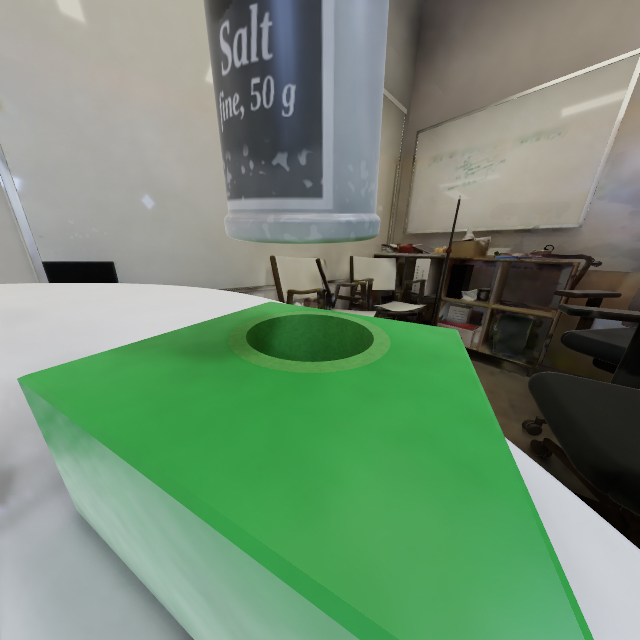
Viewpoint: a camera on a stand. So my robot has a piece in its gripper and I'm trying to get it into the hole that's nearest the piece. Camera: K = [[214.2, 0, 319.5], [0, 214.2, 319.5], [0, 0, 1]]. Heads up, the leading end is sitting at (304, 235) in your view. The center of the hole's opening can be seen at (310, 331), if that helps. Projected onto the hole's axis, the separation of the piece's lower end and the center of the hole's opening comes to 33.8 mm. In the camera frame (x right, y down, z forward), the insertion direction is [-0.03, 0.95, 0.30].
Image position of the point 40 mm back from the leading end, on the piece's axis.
(299, 52)
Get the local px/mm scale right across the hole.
2.6
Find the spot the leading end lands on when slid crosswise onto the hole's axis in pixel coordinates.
(312, 236)
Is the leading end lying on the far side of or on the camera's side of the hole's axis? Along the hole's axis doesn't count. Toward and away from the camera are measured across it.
camera's side
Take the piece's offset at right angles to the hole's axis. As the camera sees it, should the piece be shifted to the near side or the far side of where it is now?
the far side
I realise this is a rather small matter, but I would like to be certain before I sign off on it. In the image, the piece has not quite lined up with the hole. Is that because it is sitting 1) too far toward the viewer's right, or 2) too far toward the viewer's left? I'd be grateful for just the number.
2
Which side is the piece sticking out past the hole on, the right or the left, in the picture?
left
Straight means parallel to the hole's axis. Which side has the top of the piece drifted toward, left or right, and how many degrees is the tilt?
Left, 2°
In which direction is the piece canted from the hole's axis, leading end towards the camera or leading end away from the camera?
away
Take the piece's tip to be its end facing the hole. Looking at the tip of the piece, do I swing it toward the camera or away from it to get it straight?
Toward
